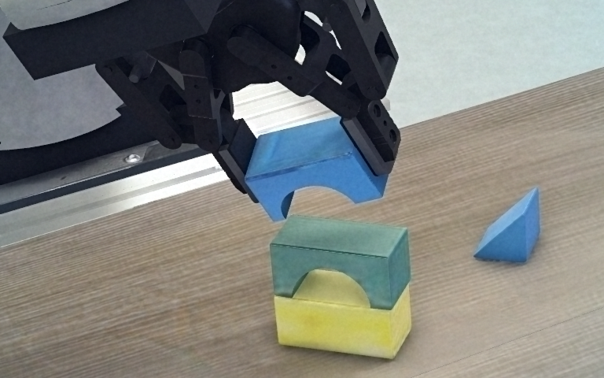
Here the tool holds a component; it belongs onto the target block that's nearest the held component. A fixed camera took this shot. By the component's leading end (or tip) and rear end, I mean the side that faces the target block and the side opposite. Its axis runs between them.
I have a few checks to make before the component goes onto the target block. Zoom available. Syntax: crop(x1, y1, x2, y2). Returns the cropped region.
crop(220, 80, 460, 320)
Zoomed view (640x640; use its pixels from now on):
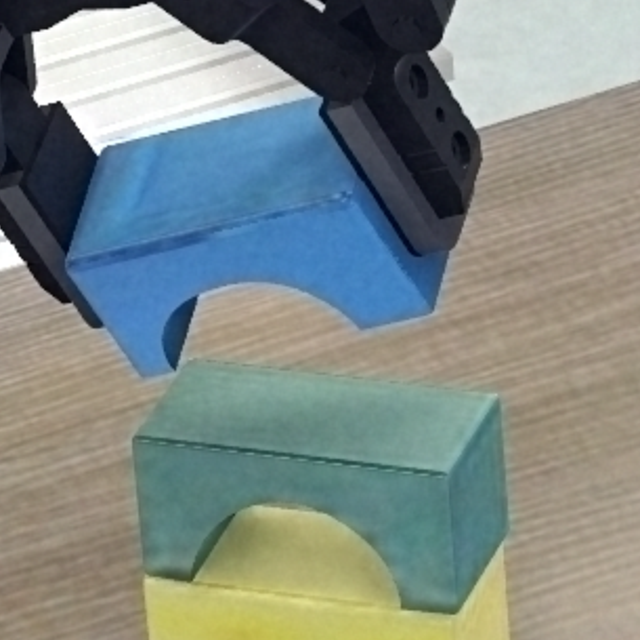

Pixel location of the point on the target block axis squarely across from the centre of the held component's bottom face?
[305, 285]

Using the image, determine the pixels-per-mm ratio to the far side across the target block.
2.8

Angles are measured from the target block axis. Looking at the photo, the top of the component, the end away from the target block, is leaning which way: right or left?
left

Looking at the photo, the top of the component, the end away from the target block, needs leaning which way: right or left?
right

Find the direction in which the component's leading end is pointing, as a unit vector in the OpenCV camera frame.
[0.49, 0.66, 0.57]

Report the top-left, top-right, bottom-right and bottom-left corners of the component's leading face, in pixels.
[179, 257], [468, 190], [434, 315], [141, 380]

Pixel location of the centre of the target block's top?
[315, 414]

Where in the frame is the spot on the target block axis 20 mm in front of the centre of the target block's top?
[308, 318]

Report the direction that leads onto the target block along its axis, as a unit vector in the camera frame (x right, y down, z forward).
[0.08, 0.87, 0.49]

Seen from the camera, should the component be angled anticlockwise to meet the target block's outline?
No

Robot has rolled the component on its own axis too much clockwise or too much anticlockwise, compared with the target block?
anticlockwise

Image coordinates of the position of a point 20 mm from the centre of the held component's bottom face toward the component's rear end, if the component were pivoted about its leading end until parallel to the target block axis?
[296, 187]

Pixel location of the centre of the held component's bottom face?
[303, 285]

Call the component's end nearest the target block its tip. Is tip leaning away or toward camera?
away

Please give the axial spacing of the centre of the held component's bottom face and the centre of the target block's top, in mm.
26.8

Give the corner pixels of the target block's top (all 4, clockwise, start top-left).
[186, 354], [501, 390], [450, 476], [129, 437]

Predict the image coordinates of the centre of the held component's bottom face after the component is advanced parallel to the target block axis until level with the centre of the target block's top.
[314, 414]
